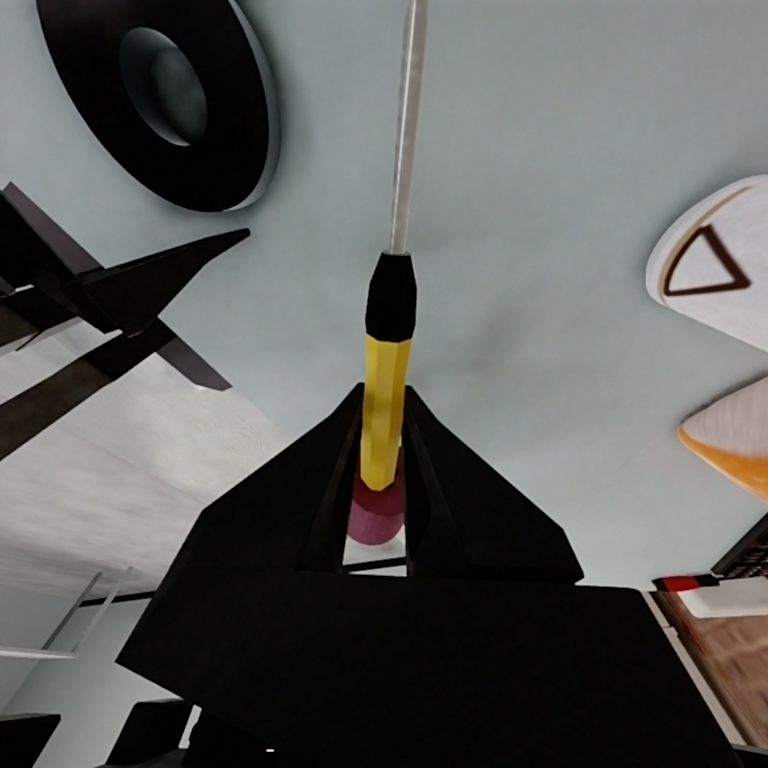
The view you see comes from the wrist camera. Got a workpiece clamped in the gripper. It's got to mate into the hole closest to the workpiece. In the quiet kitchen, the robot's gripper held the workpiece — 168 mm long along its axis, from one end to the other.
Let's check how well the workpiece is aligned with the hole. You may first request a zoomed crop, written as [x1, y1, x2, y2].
[320, 410, 450, 540]
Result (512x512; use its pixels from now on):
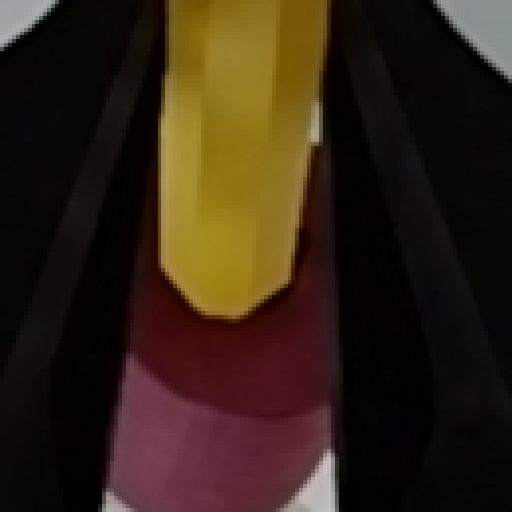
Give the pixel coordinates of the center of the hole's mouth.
(251, 248)
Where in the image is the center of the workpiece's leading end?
(225, 280)
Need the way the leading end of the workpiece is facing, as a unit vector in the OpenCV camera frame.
[-0.06, 0.78, 0.62]
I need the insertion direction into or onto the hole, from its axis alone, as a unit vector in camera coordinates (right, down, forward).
[-0.20, 0.76, 0.62]
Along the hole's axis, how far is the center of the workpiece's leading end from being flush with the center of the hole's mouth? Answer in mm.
2 mm
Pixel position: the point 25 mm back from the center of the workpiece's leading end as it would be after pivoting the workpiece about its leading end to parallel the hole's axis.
(259, 182)
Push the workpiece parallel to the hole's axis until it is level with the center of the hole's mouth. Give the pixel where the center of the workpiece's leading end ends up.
(223, 286)
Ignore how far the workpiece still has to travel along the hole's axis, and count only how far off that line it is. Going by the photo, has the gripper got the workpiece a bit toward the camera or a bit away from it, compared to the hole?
A bit toward the camera, 8 mm.
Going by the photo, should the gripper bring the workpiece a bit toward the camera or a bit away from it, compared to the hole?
A bit away from the camera, 8 mm.
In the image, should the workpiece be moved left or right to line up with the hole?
Right
